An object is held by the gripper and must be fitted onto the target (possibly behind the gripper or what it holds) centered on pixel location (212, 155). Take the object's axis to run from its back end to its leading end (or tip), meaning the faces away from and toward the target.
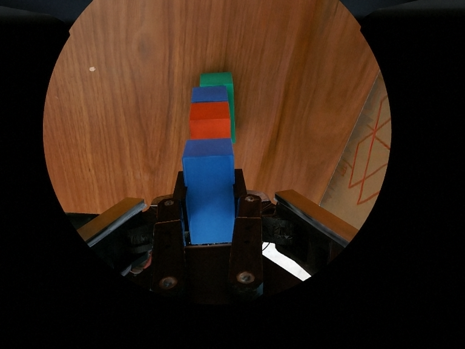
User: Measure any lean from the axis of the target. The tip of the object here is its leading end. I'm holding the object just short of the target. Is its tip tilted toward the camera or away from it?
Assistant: Away from the camera.
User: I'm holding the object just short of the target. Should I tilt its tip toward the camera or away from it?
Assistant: Toward the camera.
